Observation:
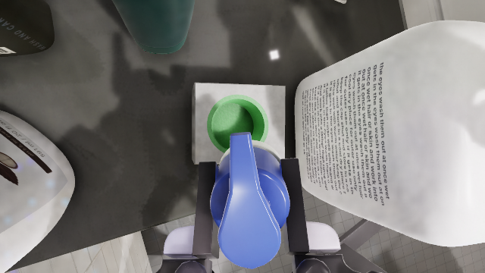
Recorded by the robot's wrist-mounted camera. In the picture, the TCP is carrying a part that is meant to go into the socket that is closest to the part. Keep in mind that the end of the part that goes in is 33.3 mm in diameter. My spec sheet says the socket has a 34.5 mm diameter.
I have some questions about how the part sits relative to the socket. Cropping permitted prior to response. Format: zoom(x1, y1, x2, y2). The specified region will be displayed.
zoom(140, 10, 380, 250)
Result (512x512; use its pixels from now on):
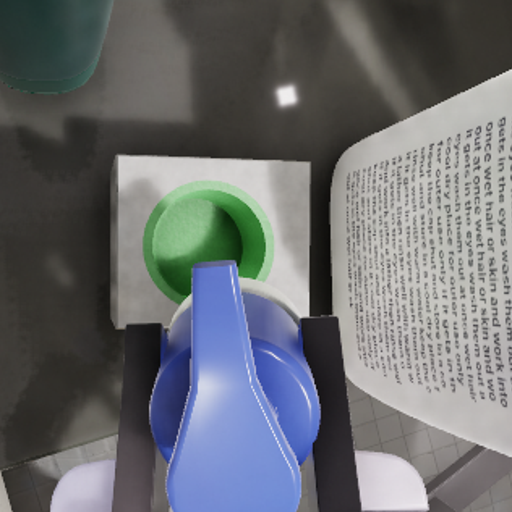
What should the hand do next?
Tilt the part's rear end 14° to the right and 13° toward the top of the picture, pivoting on its leading end. Move the part 0.11 cm to the right and 2.36 cm toward the top of the picture. Then guide it straight in.
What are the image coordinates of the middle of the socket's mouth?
(210, 246)
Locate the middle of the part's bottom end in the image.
(238, 342)
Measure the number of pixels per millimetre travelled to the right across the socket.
3.3
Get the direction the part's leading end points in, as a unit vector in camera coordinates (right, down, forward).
[0.03, -0.24, 0.97]
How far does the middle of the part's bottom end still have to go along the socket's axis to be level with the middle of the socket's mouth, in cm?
Hard to tell from nearly end-on: about 3.00 to 5.00 cm. A side view would settle it.
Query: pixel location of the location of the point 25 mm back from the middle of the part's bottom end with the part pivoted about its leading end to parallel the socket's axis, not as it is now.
(267, 358)
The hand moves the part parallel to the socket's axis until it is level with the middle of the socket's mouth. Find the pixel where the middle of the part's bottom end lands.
(206, 324)
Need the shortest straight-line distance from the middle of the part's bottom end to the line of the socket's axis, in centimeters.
2.36
